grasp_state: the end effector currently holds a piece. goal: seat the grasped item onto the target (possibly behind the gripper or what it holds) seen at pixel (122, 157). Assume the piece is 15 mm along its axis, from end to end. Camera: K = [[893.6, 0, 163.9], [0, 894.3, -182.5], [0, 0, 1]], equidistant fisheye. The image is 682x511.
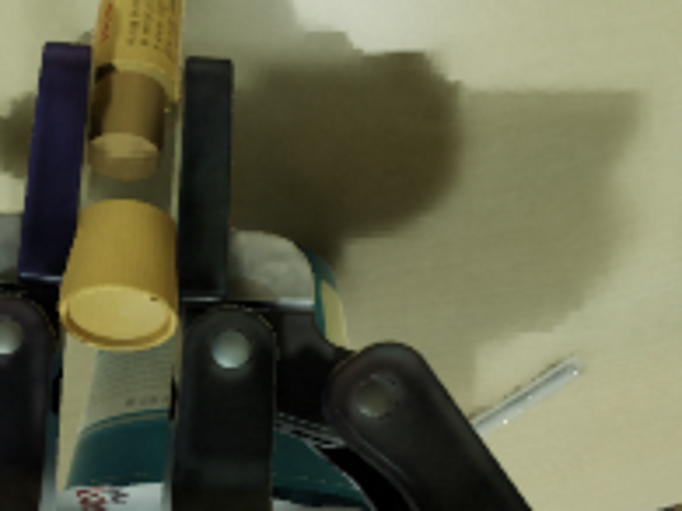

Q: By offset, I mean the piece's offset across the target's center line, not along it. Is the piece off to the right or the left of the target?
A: It's off to the right.
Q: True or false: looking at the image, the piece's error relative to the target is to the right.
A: True
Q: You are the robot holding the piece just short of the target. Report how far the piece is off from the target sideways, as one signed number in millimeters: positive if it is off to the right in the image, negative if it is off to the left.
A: +1.6 mm
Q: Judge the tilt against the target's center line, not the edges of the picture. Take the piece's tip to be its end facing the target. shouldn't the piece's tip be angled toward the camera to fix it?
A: yes
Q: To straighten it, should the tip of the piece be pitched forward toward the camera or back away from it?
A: The tip should be pitched forward toward the camera.
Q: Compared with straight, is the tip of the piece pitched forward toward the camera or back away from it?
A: The tip is pitched back away from the camera.
